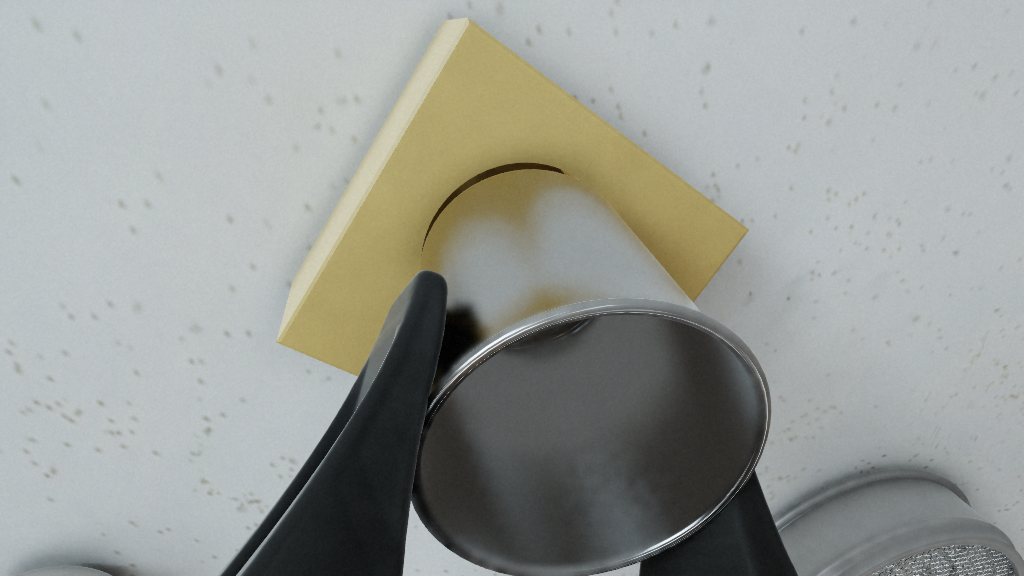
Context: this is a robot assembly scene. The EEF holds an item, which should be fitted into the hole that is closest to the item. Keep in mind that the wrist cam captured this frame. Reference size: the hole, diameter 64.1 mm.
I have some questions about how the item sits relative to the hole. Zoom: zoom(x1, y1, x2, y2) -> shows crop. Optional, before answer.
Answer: zoom(310, 10, 770, 470)
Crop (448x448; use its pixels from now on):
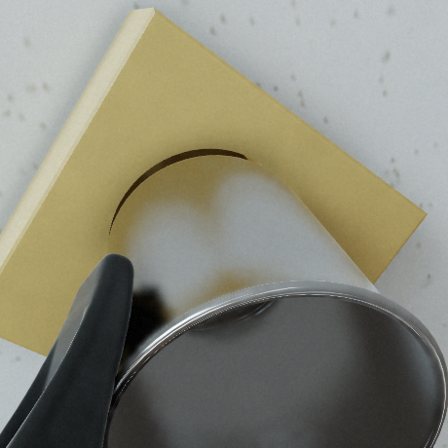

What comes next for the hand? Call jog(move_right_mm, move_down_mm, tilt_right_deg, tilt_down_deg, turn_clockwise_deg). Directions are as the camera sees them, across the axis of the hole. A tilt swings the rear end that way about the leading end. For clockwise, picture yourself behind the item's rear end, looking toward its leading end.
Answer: jog(2.0, 3.6, 5, -6, 0)
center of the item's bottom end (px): [208, 248]
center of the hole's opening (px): [204, 244]
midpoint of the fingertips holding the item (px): [252, 333]
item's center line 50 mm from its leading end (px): [243, 345]
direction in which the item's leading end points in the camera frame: [-0.15, -0.49, 0.86]
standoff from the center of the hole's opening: 12.1 mm
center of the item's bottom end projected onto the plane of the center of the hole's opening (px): [198, 235]
